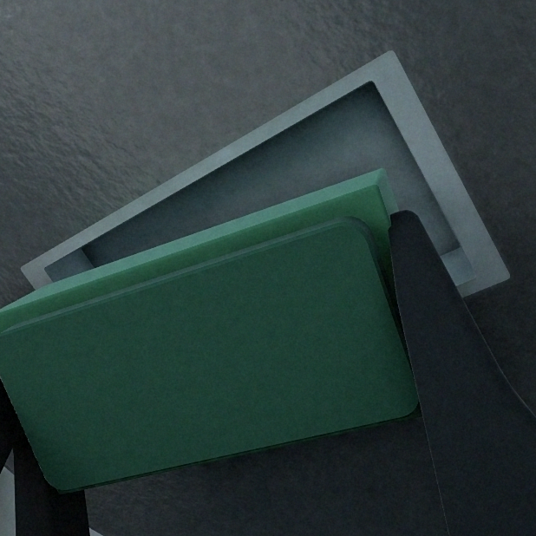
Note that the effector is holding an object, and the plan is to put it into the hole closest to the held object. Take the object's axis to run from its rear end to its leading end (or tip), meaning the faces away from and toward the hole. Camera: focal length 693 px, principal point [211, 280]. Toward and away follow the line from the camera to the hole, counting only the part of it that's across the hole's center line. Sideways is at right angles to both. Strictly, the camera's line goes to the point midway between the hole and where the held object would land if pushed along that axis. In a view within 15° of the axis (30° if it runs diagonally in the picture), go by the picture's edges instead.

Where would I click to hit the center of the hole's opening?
[242, 272]
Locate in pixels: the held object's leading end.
[230, 319]
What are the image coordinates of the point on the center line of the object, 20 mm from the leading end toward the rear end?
[194, 363]
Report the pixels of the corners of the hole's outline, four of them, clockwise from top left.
[43, 268], [372, 79], [477, 277], [148, 413]
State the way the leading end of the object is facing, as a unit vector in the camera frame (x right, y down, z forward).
[0.28, -0.26, 0.92]
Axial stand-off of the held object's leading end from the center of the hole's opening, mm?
6.3 mm
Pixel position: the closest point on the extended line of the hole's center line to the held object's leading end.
[235, 288]
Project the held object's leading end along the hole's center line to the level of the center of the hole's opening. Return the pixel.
[237, 302]
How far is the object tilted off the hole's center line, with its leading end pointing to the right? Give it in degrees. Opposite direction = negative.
6.0
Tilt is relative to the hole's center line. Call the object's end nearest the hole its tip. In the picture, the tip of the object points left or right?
right
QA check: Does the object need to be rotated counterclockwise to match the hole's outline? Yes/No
Yes
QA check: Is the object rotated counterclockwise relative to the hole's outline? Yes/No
No
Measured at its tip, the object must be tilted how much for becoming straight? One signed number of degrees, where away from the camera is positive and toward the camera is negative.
-8.3°
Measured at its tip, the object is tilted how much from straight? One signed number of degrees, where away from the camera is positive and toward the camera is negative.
+8.3°
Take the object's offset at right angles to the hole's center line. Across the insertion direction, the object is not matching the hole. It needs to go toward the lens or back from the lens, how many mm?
Toward the lens, 5.9 mm.
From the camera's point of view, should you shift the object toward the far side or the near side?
The near side
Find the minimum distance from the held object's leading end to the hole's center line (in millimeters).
6.1 mm
